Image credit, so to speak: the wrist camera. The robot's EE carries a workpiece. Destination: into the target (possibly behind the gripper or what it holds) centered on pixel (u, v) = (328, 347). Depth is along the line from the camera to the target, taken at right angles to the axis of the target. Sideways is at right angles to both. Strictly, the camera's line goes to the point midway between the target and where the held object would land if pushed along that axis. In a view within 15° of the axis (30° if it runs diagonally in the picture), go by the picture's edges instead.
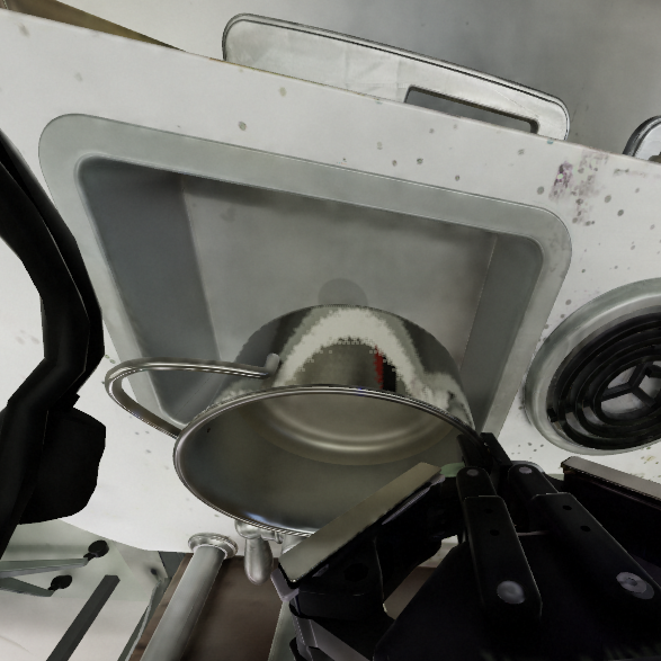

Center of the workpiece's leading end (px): (354, 387)
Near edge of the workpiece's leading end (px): (383, 312)
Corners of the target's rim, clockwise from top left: (63, 149), (553, 242), (472, 455), (166, 424)
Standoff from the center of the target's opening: 31.2 mm
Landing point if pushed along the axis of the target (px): (360, 358)
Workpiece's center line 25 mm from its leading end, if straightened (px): (348, 415)
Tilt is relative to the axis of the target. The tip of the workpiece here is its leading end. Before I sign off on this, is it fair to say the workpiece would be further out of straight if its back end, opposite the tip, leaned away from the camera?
Yes
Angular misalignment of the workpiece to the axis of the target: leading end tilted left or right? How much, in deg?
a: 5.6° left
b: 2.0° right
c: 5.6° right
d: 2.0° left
a
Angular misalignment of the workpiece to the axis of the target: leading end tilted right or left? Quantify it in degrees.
5.6° left
